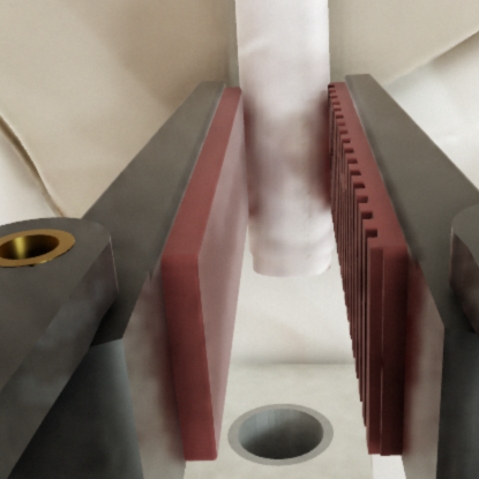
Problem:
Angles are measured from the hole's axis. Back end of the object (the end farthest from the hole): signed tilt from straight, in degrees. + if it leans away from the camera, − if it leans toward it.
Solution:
6°
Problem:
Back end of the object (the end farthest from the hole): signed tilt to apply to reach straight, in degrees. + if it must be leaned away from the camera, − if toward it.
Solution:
-6°
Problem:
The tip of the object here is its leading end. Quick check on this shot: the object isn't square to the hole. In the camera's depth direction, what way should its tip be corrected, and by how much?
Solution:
Away from the camera, 6°
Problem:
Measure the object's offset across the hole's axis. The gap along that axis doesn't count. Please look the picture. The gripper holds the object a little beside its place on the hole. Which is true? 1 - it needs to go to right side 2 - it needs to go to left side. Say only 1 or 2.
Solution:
2
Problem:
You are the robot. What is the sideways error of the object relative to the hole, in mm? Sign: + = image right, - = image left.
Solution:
+3.4 mm
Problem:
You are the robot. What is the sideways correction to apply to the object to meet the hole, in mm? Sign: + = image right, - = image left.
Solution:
-3.4 mm
